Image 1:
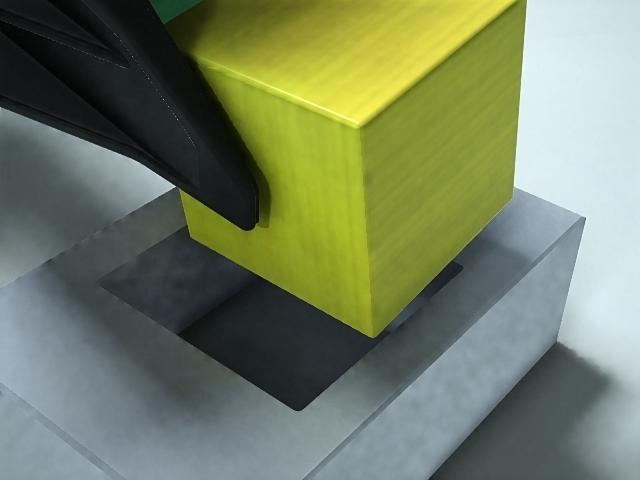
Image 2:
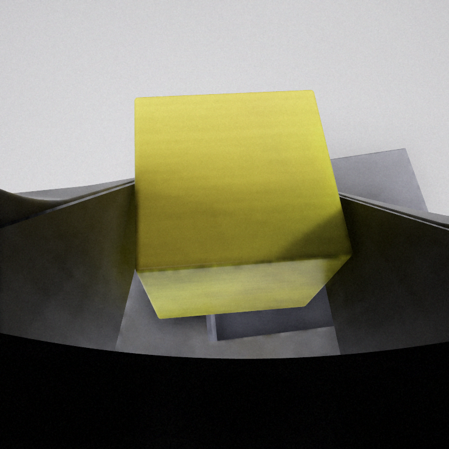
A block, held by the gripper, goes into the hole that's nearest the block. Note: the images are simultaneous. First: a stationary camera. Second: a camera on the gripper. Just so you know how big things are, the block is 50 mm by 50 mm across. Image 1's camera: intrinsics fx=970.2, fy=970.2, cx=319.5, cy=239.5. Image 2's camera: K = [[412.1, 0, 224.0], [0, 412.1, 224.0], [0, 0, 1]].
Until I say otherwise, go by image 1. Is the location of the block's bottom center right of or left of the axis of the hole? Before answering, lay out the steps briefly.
Bottom at (352, 218), hole at (283, 274)
Gap along the axis ≈ 7.2 mm
Pushed straight in, it lands at (350, 245)
Its miss has a component of 66.0 px right
Scale that way ≈ 4.65 px/mm
Offset = 66.0 / 4.65 = 14.2 mm
So: right
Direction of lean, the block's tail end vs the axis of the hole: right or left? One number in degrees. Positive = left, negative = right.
6
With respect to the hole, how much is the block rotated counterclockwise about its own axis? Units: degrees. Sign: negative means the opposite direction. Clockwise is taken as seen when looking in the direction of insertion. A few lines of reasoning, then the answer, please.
Across its bottom, its midline runs from (266, 177) to (449, 265)
Matched to the hole, that would run from (265, 177) to (449, 264)
So it's rolled about 1° clockwise
So: -1
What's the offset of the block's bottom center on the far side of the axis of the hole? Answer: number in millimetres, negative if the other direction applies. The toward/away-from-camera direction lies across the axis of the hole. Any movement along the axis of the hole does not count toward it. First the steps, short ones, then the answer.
Image 1: bottom at (352, 218), hole at (283, 274)
Image 2: bottom at (226, 244), hole at (275, 256)
Let g be the gap along the axis, d the offset away from image 1's camera, and s the offset to the right in image 1
s ≈ 14.2 mm
In image 1 it looks 12.1 mm out along the axis: 0.77 g + 0.63 d - 0.03 s = 12.1
In image 2 it looks 3.8 mm out along the axis: 0.35 g - 0.7 d + 0.63 s = 3.8
Solving: g = 7.3 mm, d = 11.0 mm
So: 11.0
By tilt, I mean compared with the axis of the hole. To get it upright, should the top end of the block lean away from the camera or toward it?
away
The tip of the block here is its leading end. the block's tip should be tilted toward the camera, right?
yes
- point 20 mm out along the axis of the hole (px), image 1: (284, 196)
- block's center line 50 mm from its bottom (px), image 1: (335, 12)
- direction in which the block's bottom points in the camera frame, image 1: [0.08, 0.73, 0.68]
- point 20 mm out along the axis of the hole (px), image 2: (276, 234)
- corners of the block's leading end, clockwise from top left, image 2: (154, 188), (283, 180), (306, 306), (158, 319)
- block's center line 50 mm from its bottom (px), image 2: (235, 168)
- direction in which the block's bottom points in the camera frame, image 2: [-0.04, 0.42, 0.91]
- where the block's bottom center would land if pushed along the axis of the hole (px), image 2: (227, 251)
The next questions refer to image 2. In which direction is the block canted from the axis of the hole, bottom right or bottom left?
left
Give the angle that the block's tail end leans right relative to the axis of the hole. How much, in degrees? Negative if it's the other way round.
9
